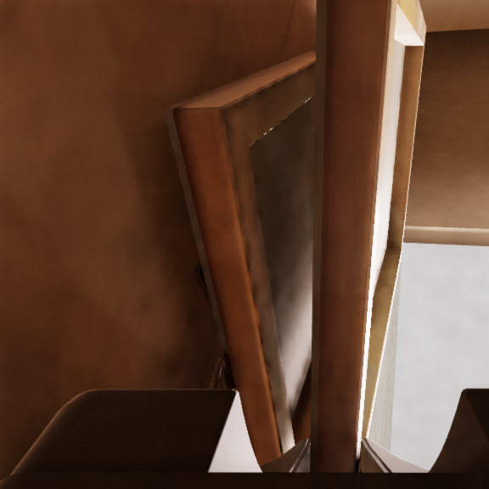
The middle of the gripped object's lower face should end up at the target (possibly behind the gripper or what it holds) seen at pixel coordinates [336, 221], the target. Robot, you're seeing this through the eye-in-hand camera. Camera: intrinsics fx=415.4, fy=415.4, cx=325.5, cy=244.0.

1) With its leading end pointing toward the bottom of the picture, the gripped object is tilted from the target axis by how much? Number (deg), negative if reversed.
-4
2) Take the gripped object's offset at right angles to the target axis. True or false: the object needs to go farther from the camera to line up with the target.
True
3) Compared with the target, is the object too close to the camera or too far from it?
Too close
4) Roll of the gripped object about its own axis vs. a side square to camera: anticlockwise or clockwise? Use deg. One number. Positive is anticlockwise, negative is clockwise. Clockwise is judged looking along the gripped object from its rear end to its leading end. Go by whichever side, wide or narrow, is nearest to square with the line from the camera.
19
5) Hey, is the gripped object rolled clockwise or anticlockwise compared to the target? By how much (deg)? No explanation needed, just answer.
clockwise, 6°
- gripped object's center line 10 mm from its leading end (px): (392, 211)
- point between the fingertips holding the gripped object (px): (332, 448)
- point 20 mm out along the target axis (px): (374, 223)
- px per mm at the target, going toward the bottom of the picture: 1.9
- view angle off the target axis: 79°
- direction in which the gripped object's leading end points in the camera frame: [-0.97, -0.12, 0.21]
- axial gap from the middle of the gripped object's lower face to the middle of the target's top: 19.3 mm
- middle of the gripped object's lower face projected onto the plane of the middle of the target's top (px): (333, 208)
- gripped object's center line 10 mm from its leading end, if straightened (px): (392, 210)
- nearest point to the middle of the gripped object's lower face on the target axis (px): (373, 223)
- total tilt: 4°
